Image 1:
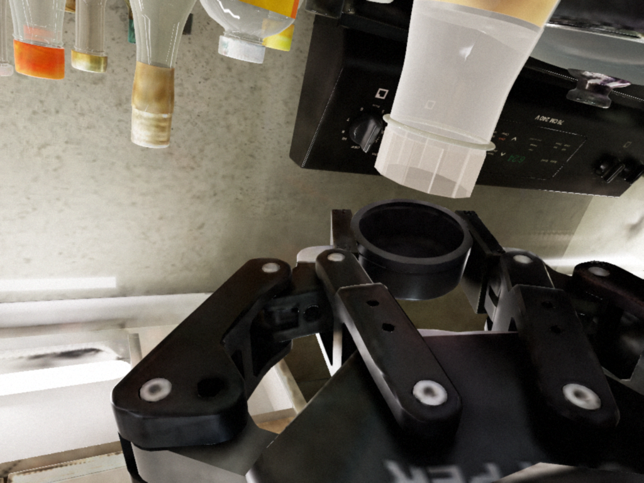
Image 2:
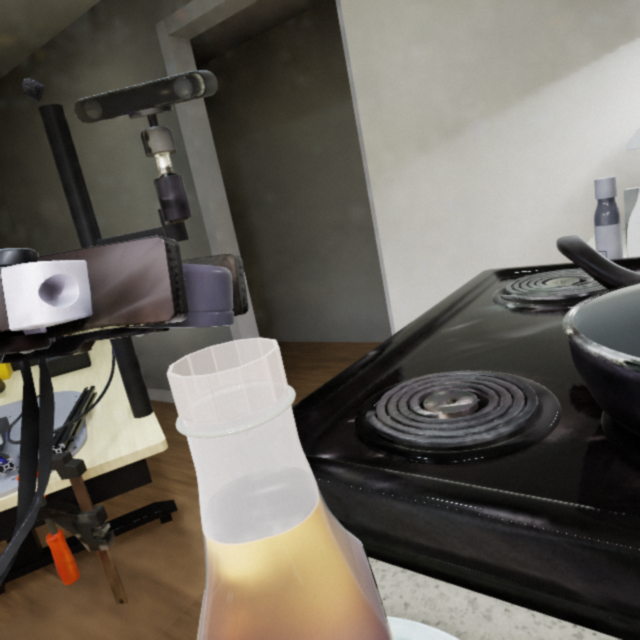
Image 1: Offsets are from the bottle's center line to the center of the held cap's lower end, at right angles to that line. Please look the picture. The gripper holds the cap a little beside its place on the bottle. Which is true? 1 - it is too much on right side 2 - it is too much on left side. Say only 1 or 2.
1
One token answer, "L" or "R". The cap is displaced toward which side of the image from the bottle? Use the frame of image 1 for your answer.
R
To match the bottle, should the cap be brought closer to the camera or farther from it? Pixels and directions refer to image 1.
Farther
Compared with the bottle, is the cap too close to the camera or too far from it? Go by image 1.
Too close
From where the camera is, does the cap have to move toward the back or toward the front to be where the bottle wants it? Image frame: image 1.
back
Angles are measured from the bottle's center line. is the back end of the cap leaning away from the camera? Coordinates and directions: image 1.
yes
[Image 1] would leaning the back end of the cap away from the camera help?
no
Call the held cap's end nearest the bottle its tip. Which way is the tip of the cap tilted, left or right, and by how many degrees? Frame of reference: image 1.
Left, 9 degrees
